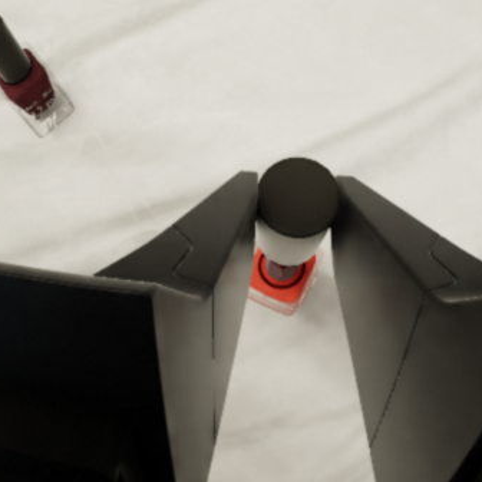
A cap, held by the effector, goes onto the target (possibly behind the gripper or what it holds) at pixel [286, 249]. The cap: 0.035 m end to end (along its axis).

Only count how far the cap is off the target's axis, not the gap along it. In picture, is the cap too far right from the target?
No
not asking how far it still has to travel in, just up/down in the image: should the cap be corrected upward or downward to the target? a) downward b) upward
b
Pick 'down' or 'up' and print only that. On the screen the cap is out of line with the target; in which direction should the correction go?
up
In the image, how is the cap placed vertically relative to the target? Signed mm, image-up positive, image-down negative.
-2 mm
